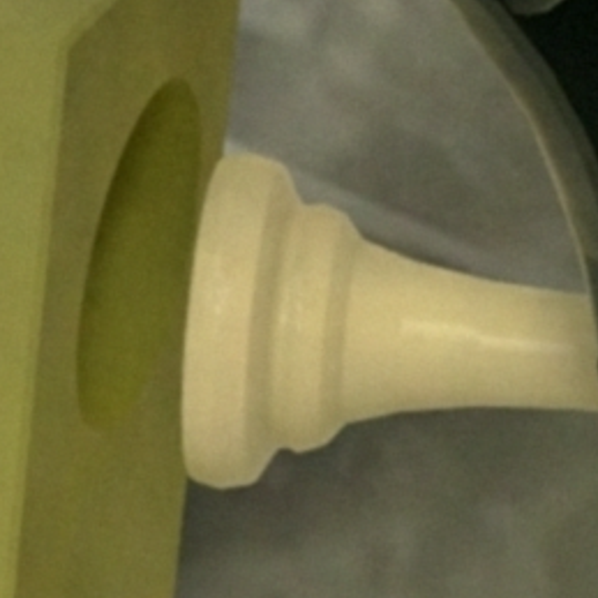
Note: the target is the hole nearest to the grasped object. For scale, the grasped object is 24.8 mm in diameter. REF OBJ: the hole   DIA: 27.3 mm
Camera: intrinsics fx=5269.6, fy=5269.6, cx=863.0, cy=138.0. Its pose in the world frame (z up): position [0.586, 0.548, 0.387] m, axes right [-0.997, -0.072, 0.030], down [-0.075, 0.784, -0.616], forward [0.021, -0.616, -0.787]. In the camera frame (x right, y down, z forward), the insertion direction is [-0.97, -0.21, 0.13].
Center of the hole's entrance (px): [140, 256]
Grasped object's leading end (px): [206, 318]
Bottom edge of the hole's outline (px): [98, 436]
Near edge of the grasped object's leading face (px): [186, 311]
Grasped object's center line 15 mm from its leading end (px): [408, 336]
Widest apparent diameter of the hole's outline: 367 px
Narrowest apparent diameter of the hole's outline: 95 px
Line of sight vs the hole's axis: 75°
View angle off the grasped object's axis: 83°
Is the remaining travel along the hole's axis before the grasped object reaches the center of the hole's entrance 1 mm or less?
No
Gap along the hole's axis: 6 mm
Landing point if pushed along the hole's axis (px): [125, 299]
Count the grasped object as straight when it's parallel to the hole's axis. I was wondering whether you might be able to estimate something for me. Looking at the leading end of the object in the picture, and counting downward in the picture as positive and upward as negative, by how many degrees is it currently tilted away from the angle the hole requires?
+8°
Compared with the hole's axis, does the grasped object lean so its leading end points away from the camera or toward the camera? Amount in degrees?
7° toward
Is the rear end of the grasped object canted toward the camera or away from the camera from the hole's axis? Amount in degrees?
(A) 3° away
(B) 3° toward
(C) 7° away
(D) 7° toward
C
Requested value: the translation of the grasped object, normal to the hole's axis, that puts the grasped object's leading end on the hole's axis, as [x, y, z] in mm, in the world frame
[-0.6, -3.5, 0.7]
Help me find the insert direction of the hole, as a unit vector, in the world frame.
[0.98, -0.18, 0.00]
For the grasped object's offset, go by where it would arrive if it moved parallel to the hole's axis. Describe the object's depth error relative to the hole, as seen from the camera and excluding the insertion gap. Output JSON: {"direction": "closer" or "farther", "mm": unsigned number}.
{"direction": "closer", "mm": 1}
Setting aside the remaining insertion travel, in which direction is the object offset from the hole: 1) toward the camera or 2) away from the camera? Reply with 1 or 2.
1
